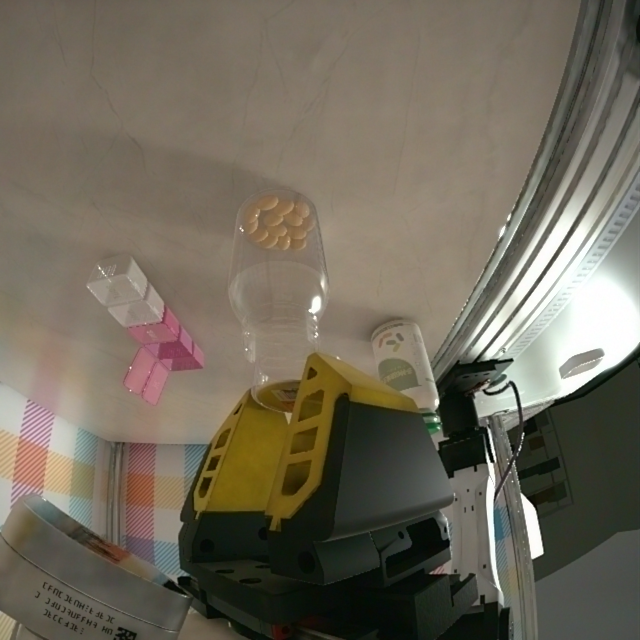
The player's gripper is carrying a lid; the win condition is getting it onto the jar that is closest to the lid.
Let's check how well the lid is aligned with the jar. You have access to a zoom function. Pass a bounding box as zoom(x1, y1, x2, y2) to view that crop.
zoom(210, 250, 390, 430)
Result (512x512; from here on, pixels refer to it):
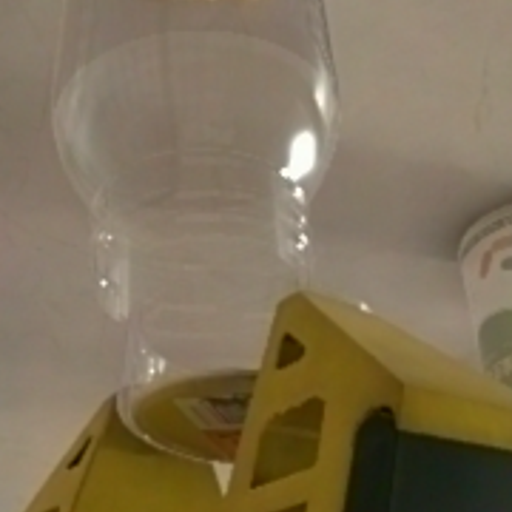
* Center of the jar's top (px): (201, 292)
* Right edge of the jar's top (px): (311, 286)
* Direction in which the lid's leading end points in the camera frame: [0.03, -0.80, 0.59]
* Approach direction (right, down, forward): [-0.10, -0.83, 0.55]
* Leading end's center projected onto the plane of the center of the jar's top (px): (252, 299)

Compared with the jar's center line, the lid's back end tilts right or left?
Left

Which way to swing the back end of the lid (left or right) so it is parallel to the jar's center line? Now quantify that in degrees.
Right, 7°

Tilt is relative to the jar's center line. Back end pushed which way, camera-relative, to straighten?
Away from the camera.

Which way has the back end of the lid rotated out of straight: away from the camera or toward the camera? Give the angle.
Toward the camera, 2°

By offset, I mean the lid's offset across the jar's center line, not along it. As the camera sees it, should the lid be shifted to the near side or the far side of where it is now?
the near side

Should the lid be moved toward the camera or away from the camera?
toward the camera
